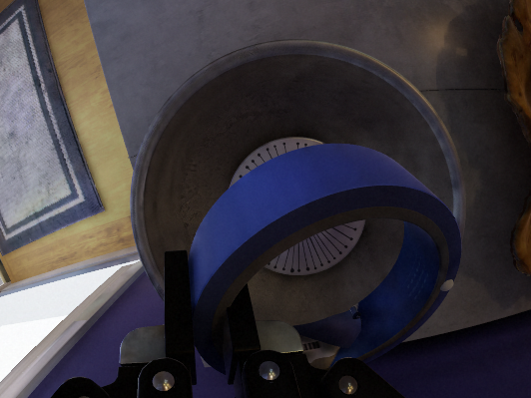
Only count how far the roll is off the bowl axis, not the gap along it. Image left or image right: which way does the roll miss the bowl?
Image right
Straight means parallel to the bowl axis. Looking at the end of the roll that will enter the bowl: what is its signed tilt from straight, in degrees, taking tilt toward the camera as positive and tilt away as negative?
24°
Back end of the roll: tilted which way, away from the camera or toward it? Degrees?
Away from the camera, 24°
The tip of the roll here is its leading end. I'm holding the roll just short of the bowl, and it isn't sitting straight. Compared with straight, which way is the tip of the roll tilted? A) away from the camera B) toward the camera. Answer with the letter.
B
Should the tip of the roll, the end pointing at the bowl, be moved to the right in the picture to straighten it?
Yes
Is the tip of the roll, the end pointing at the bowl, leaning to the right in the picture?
No
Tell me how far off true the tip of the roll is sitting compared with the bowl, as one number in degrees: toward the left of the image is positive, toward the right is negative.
10°
